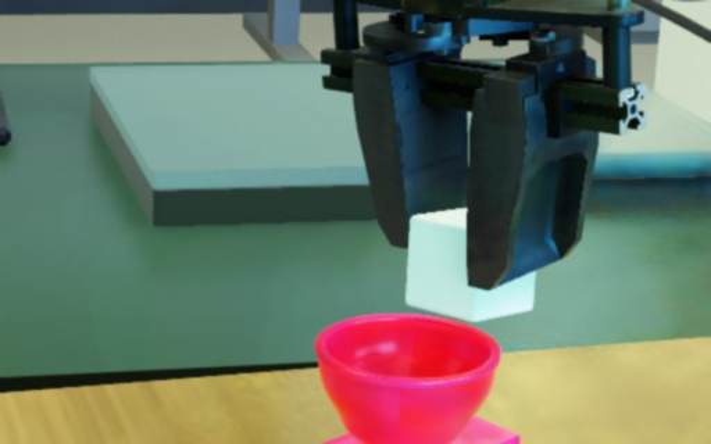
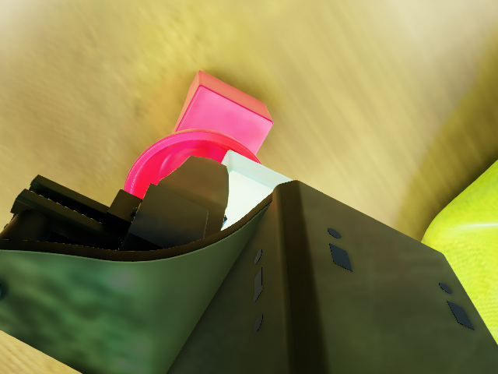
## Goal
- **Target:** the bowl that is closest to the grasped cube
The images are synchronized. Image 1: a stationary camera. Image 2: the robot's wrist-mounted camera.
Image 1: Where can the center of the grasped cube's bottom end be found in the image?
(469, 308)
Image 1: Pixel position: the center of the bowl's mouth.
(408, 345)
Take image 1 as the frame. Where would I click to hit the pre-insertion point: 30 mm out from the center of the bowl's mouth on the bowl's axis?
(414, 233)
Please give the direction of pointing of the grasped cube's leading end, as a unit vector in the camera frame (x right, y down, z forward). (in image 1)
[-0.05, 0.98, 0.18]
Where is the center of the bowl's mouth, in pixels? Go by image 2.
(198, 203)
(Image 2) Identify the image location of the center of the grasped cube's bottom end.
(245, 200)
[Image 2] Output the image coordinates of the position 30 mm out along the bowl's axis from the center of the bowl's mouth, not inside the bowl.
(199, 252)
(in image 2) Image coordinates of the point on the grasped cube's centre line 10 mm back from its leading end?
(247, 211)
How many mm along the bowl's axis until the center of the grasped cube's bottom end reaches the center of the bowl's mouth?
10 mm
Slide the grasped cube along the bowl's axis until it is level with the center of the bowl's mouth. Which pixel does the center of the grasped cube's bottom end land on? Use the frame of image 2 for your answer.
(242, 186)
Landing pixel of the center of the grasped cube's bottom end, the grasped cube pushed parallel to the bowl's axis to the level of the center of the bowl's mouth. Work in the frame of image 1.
(466, 346)
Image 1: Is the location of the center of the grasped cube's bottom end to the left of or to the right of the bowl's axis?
right
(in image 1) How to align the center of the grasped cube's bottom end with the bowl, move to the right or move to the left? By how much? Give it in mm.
left, 15 mm
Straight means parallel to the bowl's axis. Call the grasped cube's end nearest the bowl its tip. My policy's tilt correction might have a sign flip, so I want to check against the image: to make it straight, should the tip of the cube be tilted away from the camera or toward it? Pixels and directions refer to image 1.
The tip should be tilted away from the camera.
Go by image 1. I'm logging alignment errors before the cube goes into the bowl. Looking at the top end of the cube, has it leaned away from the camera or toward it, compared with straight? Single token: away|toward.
away
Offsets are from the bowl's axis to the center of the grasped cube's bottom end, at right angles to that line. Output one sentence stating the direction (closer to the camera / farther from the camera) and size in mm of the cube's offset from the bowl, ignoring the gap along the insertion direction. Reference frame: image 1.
The cube is 2 mm farther from the camera.
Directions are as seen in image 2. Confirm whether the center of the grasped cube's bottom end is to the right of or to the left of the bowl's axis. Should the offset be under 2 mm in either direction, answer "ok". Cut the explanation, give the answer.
right
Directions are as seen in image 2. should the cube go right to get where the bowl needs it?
no
